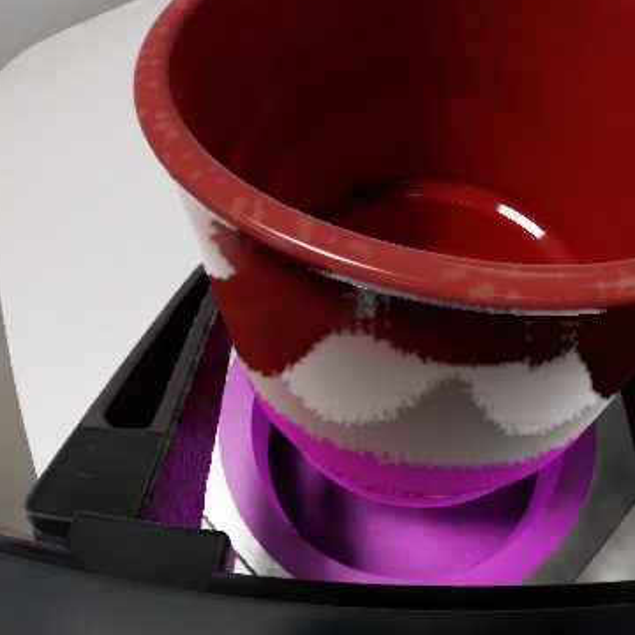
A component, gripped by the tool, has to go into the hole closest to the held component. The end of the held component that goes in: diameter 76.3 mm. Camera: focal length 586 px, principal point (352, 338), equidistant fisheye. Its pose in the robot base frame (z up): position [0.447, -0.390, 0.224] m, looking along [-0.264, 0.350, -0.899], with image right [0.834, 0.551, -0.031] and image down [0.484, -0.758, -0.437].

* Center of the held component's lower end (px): (418, 366)
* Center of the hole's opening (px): (411, 416)
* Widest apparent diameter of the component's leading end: 285 px
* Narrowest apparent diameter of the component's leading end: 253 px
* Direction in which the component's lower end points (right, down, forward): [0.01, 0.51, 0.86]
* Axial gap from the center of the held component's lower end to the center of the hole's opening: 5.7 mm
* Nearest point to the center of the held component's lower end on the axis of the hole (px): (412, 408)
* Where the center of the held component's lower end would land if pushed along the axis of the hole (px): (416, 376)
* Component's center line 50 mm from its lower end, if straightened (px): (438, 244)

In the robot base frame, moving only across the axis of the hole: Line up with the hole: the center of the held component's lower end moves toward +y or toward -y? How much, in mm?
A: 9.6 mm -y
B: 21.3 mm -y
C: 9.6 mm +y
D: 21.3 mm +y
A

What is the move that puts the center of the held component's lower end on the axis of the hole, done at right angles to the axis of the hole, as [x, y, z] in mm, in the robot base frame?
[4.3, -9.6, 0.0]

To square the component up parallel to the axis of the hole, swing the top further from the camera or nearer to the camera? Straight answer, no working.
Nearer

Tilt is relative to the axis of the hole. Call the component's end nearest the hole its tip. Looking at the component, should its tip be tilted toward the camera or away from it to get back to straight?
away

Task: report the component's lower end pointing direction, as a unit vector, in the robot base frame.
[0.02, -0.08, -1.00]

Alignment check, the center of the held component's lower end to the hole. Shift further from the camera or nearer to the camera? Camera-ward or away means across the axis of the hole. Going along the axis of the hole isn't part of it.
Nearer

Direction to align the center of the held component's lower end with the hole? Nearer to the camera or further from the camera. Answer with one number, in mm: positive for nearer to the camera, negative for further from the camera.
10.5

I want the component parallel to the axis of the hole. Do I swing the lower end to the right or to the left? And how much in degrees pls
Right, 0.4°

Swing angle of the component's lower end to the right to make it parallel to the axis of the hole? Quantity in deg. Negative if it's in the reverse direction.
0.4
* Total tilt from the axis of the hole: 4.7°
